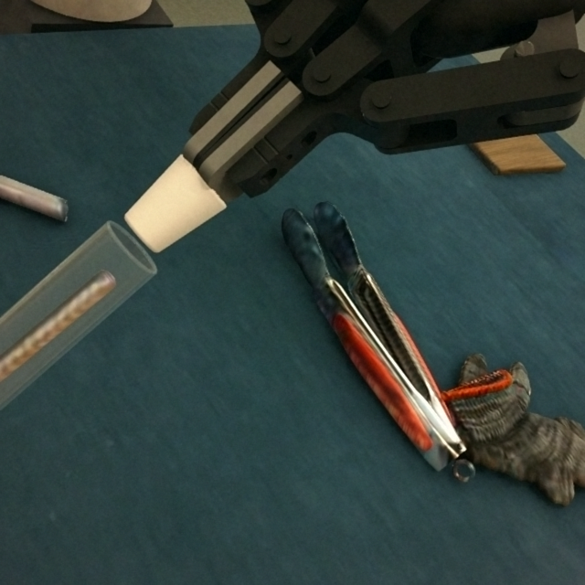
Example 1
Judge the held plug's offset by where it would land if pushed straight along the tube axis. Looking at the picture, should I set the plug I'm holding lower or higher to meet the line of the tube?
lower

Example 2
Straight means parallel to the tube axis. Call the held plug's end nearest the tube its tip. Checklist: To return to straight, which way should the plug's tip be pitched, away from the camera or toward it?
The tip should be pitched 3.8° away from the camera.

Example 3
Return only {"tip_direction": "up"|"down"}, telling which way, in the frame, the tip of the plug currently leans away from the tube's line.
{"tip_direction": "up"}

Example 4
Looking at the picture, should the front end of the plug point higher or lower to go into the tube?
lower

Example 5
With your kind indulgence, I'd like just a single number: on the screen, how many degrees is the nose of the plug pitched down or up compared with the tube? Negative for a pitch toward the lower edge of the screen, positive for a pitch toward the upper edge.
+1.8°

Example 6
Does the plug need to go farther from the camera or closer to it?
Closer to the camera, by 5.6 mm.
